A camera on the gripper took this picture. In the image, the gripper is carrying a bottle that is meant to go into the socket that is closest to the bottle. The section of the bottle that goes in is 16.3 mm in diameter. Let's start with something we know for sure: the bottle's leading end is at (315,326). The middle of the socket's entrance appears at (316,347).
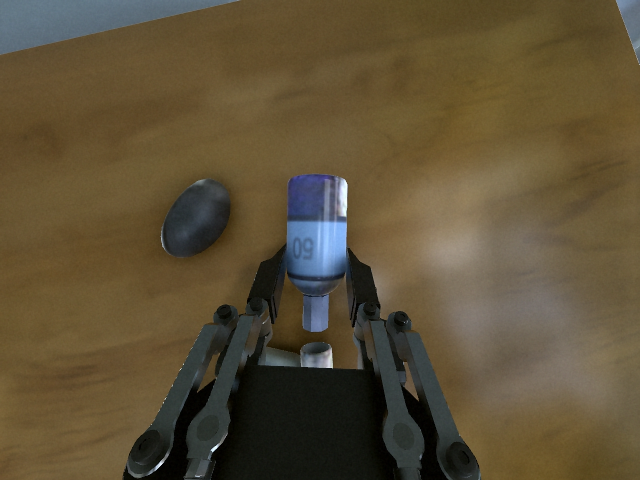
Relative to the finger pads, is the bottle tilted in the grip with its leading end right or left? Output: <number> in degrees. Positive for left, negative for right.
-0.9

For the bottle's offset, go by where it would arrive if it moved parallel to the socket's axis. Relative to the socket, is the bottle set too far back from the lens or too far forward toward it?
Too far forward toward the lens, 9.6 mm.

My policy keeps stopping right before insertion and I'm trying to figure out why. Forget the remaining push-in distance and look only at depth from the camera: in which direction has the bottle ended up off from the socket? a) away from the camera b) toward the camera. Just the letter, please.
b

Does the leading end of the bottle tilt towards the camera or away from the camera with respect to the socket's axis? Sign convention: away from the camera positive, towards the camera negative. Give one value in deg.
6.8

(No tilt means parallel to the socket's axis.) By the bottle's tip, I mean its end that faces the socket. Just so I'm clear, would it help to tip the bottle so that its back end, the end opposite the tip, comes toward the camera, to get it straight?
No

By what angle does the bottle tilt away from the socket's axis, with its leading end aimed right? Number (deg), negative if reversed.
-3.5

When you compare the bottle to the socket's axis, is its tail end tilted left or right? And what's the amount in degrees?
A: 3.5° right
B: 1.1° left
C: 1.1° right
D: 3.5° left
A

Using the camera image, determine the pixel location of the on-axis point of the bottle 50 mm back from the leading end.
(316,251)

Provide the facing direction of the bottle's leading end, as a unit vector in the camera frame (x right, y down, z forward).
[-0.02, 1.00, 0.06]

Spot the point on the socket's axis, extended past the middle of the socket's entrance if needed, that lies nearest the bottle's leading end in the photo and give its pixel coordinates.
(314,321)

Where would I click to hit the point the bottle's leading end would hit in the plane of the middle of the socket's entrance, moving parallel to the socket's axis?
(316,353)
